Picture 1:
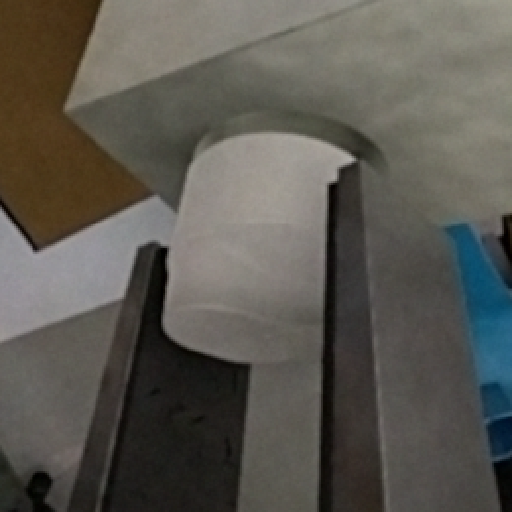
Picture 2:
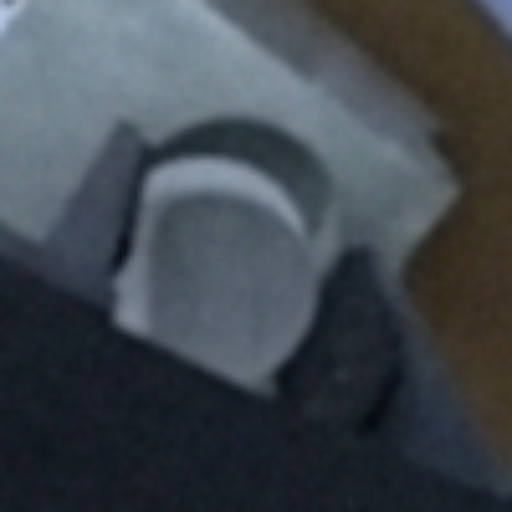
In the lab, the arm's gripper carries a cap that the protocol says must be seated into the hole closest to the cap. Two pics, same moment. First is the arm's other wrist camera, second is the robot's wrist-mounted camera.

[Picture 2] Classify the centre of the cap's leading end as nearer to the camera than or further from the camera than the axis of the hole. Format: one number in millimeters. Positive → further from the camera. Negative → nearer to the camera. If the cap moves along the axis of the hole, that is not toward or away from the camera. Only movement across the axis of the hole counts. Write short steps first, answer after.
Picture 2: leading end at (205, 253), hole at (232, 219)
Picture 1: leading end at (280, 193), hole at (290, 174)
Let g be the gap along the axis, d the offset away from picture 2's camera, and s the offset to the right in picture 2
s ≈ -4.4 mm
In picture 2 it looks 5.1 mm out along the axis: 0.33 g + 0.94 d + 0.03 s = 5.1
In picture 1 it looks 3.2 mm out along the axis: 0.81 g - 0.19 d + 0.55 s = 3.2
Solving: g = 7.6 mm, d = 2.9 mm
Answer: 2.9

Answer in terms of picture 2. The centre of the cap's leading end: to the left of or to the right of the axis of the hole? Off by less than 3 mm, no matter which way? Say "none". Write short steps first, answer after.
Leading end at (205, 253), hole at (232, 219)
Gap along the axis ≈ 7.6 mm
Pushed straight in, it lands at (205, 237)
Its miss has a component of 27.1 px to the left
Scale that way ≈ 6.19 px/mm
Offset = 27.1 / 6.19 = 4.4 mm
Answer: Left
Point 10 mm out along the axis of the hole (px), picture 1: (286, 223)
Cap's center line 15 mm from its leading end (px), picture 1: (273, 275)
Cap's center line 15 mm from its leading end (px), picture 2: (204, 290)
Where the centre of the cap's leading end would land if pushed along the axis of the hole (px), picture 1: (283, 156)
